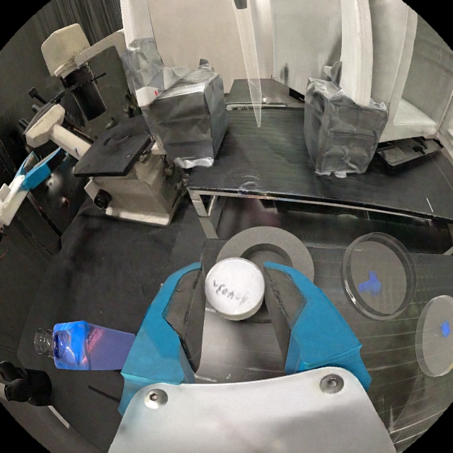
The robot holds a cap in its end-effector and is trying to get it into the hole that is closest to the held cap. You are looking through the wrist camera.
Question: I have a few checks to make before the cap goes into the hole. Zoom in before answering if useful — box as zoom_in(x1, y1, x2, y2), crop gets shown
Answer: zoom_in(120, 220, 310, 410)
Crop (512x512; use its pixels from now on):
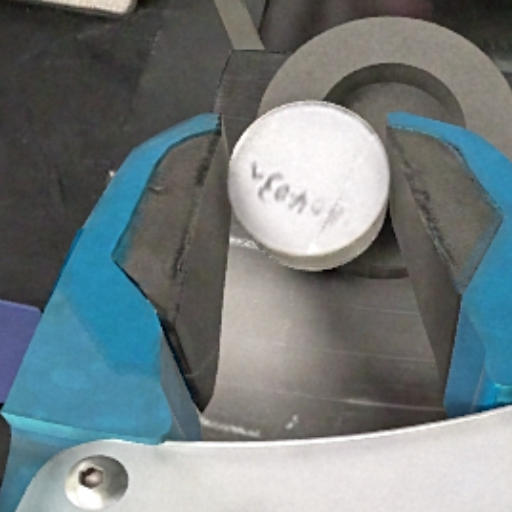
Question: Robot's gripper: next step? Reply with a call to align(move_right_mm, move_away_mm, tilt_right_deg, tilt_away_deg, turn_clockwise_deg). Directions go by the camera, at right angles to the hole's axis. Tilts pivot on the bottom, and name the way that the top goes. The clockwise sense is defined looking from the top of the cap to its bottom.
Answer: align(22.7, 20.3, -1, 1, 0)
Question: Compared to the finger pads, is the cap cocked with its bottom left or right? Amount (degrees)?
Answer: 0 deg
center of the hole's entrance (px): (390, 130)
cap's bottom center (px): (313, 197)
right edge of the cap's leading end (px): (388, 193)
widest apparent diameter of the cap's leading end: 148 px
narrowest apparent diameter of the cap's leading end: 140 px
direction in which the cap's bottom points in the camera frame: [0.11, 0.53, 0.84]
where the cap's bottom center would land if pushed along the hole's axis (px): (315, 201)
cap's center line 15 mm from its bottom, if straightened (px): (308, 182)
